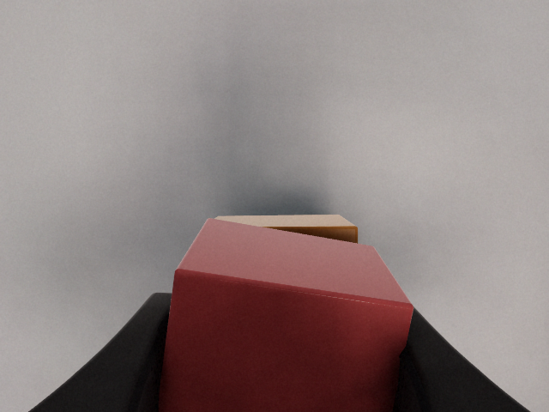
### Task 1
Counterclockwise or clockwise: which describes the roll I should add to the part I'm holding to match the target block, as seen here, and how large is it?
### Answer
Counterclockwise, 9°.
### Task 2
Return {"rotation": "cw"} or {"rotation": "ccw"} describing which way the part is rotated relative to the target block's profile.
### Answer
{"rotation": "cw"}
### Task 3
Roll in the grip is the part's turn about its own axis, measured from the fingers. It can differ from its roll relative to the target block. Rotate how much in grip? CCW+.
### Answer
+8°
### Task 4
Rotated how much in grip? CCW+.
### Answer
-8°
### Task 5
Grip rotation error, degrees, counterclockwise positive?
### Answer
-8°
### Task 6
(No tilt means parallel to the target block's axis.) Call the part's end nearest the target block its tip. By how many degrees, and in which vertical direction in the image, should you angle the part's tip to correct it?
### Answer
7° down
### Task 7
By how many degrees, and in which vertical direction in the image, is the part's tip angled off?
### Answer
7° up
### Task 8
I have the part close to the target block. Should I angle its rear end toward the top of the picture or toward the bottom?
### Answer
Top
